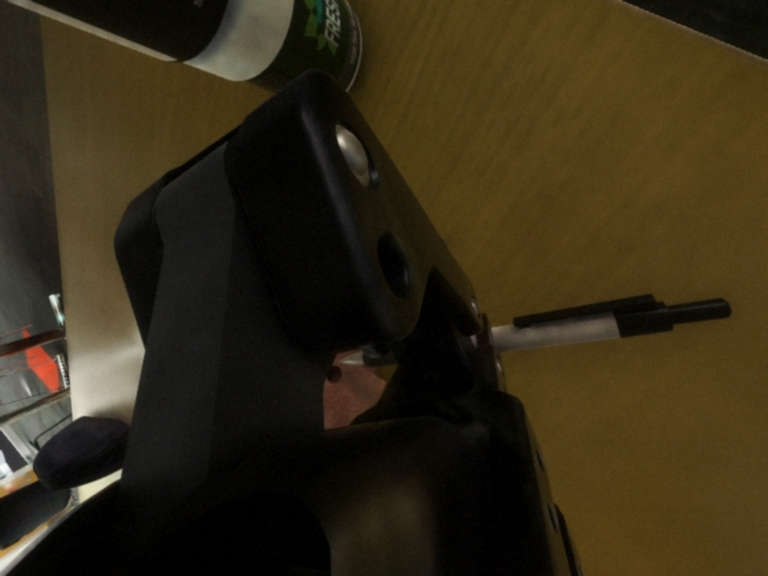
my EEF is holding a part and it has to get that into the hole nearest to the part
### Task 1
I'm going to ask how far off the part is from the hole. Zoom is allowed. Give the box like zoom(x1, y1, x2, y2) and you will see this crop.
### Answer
zoom(310, 310, 410, 410)
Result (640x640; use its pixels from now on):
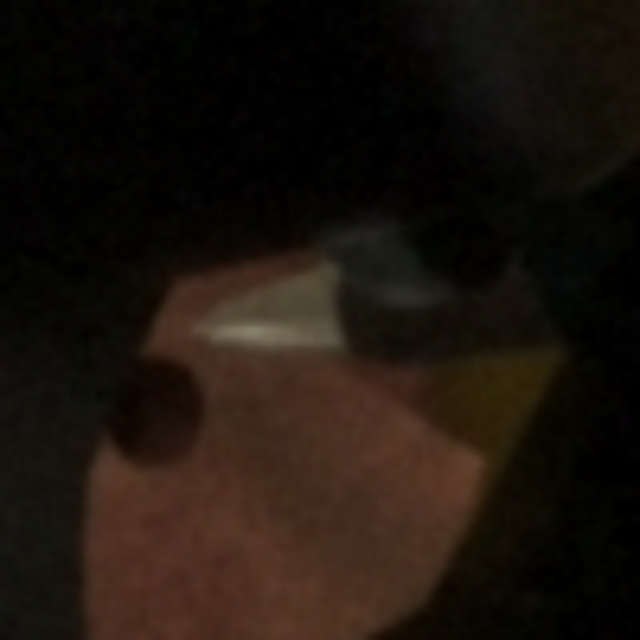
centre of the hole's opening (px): (155, 411)
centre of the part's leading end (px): (197, 330)
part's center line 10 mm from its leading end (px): (287, 317)
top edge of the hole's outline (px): (149, 355)
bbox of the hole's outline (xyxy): [104, 355, 204, 469]
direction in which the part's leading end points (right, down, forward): [-0.80, 0.24, 0.55]
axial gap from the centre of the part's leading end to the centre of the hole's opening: 8.8 mm
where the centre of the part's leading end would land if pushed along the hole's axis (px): (150, 339)
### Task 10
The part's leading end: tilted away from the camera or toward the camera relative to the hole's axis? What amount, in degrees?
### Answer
toward, 18°
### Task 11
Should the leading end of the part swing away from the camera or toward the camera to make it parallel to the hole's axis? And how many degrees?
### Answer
away, 18°
